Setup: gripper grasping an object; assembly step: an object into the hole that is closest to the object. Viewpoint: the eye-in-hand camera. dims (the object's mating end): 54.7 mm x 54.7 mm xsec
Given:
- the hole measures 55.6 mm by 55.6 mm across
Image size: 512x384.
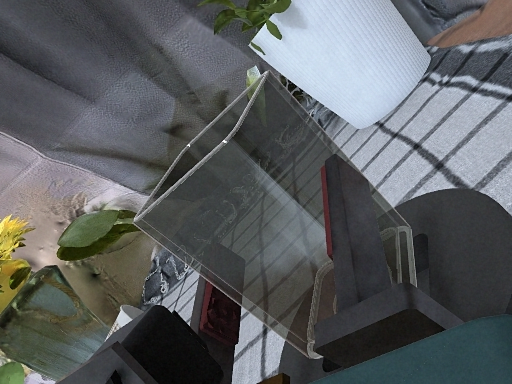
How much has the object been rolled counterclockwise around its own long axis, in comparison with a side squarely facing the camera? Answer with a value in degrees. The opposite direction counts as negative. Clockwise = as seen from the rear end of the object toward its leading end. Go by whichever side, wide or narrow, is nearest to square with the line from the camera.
-34
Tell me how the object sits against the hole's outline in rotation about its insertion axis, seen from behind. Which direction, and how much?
Counterclockwise, 3 degrees
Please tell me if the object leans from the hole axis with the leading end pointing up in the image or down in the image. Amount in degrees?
2° down
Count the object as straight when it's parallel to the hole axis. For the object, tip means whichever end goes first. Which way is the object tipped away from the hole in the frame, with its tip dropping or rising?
dropping
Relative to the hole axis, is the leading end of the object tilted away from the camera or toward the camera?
away
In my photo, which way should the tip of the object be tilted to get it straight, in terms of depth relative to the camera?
Toward the camera
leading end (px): (362, 291)
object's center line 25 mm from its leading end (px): (323, 255)
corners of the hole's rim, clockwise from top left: (338, 281), (427, 229), (430, 329), (320, 376)
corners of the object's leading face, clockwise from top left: (321, 273), (412, 223), (422, 318), (308, 365)
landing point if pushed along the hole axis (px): (374, 301)
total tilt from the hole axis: 5°
